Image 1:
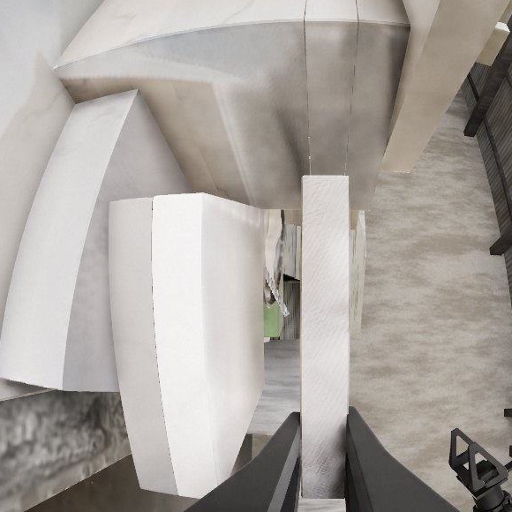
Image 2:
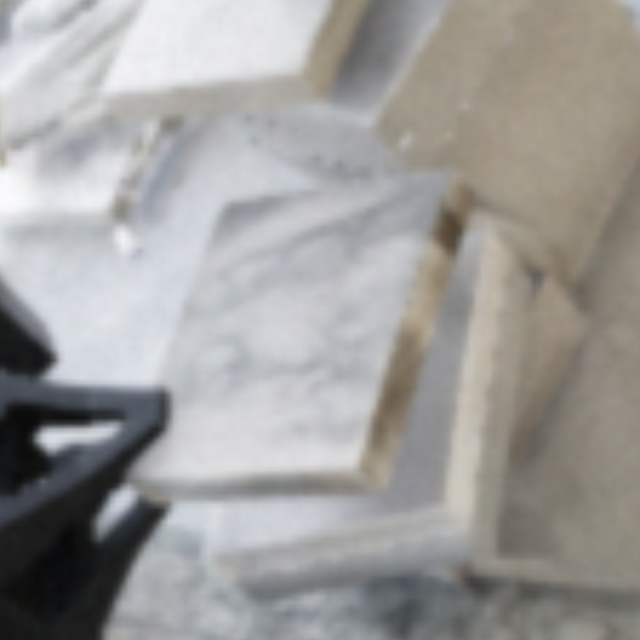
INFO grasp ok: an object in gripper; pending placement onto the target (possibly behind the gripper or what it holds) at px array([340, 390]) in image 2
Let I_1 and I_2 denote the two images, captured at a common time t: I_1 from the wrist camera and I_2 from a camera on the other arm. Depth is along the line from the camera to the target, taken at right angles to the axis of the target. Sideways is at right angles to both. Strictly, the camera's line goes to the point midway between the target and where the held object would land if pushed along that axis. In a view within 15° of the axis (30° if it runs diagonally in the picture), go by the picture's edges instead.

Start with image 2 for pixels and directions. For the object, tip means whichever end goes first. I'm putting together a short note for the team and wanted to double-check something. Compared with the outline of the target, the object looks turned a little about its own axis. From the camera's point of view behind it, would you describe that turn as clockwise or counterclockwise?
Clockwise
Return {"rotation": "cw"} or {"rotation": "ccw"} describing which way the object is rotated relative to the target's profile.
{"rotation": "cw"}
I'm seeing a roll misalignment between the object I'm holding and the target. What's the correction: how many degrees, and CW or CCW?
10° CCW
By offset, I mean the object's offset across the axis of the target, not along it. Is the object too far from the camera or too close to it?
Too close to the camera, by 8.1 mm.
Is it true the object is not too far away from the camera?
Yes
